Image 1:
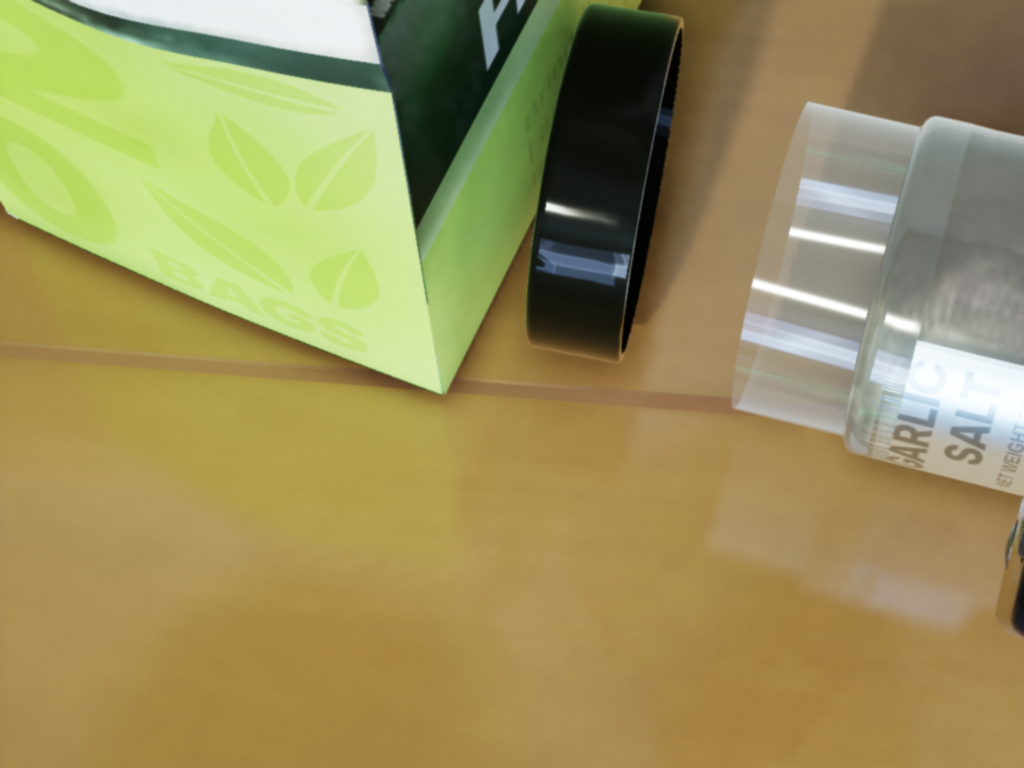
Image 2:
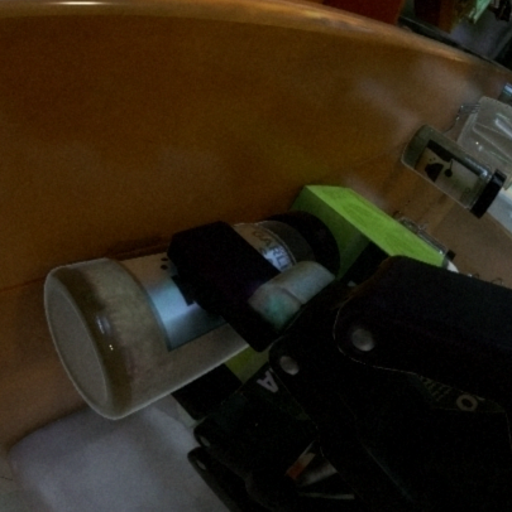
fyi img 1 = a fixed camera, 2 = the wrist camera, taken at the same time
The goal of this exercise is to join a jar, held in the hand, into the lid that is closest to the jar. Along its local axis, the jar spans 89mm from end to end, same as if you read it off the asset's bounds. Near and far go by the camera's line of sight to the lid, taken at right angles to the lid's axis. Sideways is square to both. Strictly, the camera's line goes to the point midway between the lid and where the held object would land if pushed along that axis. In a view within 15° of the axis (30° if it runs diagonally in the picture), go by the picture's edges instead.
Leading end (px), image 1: [771, 256]
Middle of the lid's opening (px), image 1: [652, 192]
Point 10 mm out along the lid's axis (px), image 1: [728, 205]
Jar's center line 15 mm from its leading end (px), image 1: [889, 284]
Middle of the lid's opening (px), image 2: [286, 260]
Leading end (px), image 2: [275, 266]
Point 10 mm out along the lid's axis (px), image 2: [272, 267]
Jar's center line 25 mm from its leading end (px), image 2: [236, 284]
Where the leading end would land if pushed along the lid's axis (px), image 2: [299, 254]
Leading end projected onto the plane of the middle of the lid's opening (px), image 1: [641, 233]
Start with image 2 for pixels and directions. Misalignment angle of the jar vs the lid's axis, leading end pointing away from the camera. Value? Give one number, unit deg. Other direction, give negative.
6
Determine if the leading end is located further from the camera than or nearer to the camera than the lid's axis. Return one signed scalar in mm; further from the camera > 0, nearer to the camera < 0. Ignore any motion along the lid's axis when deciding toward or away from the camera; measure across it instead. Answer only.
-9.0
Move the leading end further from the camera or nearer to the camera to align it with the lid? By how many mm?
9.0 mm further
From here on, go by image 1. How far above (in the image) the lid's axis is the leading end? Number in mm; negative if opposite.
-5.3
